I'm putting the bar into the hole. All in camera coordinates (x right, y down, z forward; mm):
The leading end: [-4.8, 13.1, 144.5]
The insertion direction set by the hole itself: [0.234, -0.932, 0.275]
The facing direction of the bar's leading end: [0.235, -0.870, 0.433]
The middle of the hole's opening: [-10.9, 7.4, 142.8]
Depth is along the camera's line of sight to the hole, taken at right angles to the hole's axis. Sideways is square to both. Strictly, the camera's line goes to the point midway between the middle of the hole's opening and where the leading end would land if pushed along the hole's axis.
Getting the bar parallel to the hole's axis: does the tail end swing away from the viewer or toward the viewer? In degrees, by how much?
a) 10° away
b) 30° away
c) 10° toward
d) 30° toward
a
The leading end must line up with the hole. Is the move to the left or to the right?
left
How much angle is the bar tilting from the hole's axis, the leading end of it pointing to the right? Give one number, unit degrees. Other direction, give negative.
1
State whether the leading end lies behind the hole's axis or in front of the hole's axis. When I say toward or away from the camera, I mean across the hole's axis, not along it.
behind
